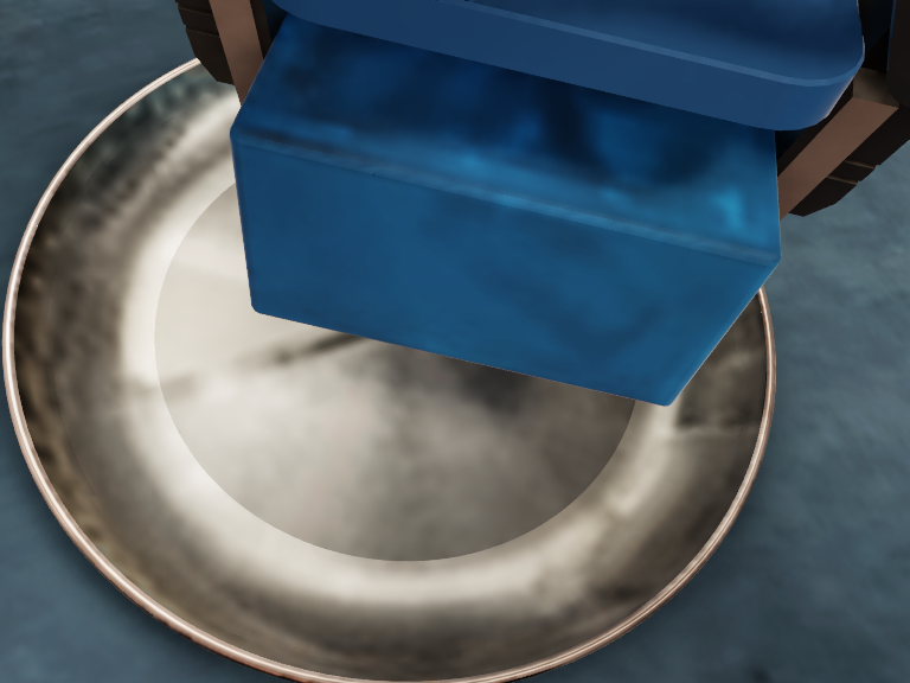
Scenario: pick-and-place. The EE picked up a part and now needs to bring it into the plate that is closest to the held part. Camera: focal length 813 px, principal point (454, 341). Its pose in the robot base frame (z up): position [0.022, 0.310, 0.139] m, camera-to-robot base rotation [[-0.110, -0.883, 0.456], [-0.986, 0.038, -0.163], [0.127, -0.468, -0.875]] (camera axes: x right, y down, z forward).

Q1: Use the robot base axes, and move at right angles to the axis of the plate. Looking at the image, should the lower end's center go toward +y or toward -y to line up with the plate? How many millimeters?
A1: +y, 12 mm

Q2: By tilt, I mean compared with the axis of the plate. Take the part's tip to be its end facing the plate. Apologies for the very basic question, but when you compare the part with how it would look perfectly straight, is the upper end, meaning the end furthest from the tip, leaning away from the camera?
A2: Yes

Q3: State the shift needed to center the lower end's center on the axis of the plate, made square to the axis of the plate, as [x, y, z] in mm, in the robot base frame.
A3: [-3.0, 12.4, 0.0]

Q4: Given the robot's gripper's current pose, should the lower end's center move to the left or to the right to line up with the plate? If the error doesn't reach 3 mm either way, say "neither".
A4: Left

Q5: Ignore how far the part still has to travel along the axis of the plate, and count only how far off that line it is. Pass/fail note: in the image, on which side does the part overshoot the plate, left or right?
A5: Right

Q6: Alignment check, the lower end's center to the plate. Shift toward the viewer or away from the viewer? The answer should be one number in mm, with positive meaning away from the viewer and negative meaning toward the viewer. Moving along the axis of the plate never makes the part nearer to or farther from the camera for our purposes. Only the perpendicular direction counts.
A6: -6

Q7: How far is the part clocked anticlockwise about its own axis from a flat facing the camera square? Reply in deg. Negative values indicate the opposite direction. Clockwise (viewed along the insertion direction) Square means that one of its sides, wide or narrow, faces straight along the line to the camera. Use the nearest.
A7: 2

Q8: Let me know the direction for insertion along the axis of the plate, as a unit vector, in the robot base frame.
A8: [0.00, 0.00, -1.00]

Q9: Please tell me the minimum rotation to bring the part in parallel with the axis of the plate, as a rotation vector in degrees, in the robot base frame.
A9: [-1, -4, 0]

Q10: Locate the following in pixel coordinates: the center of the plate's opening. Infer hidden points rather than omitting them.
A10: (412, 283)

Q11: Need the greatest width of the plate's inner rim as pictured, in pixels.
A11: 755 px

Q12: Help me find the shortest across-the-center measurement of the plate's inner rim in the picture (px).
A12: 649 px

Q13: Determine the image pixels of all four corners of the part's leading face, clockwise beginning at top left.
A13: (356, 46), (682, 122), (671, 411), (248, 314)

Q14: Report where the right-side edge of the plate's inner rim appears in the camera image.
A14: (768, 361)

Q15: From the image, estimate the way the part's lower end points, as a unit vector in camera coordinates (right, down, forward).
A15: [-0.13, 0.53, 0.83]

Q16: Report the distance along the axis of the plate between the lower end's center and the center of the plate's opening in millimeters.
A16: 19 mm

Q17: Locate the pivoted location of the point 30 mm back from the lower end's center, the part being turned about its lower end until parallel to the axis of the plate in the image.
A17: (532, 67)

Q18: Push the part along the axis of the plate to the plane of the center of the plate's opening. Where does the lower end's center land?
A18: (477, 268)

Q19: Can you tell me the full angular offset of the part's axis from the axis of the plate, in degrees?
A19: 4 degrees
